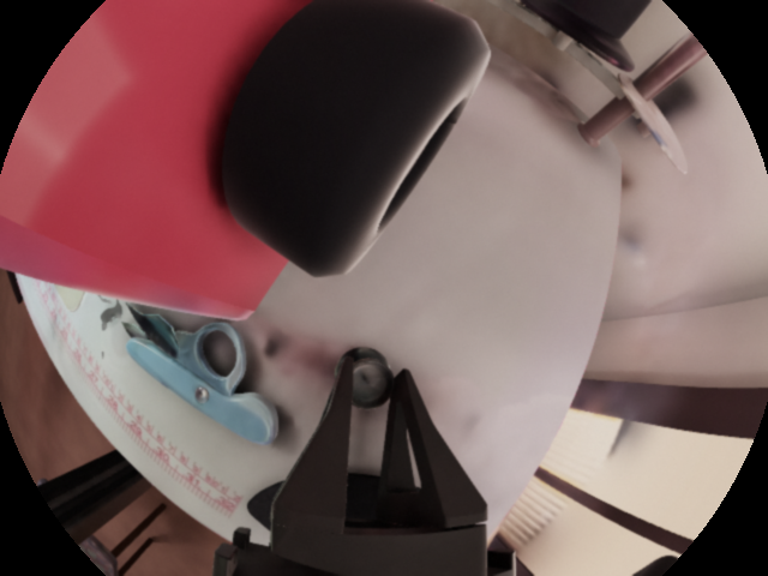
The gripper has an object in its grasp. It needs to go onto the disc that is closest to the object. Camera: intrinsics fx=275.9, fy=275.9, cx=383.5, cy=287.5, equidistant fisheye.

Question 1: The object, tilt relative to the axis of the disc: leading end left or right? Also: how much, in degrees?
Hard to tell from this view: somewhere between 20° left and 13° right. I'd look again from closer, or from another side.

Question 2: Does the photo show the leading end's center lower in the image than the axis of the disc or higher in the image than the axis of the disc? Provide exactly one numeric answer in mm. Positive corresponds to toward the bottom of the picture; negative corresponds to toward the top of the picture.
4

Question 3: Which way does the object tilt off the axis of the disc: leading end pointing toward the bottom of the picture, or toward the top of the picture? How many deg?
Unclear from this view: somewhere between 11° up and 21° down. A closer look or another angle would help.
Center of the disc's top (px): x=363, y=375
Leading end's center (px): x=368, y=383
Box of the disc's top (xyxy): [335, 347, 390, 402]
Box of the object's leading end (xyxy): [342, 358, 393, 407]
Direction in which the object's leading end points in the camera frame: [-0.25, 0.09, 0.96]

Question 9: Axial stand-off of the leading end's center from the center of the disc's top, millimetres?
Hard to tell from nearly end-on: about 0 to 8 mm. A look from the side would help.
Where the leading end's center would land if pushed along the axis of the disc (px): x=367, y=382
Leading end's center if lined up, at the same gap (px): x=363, y=376
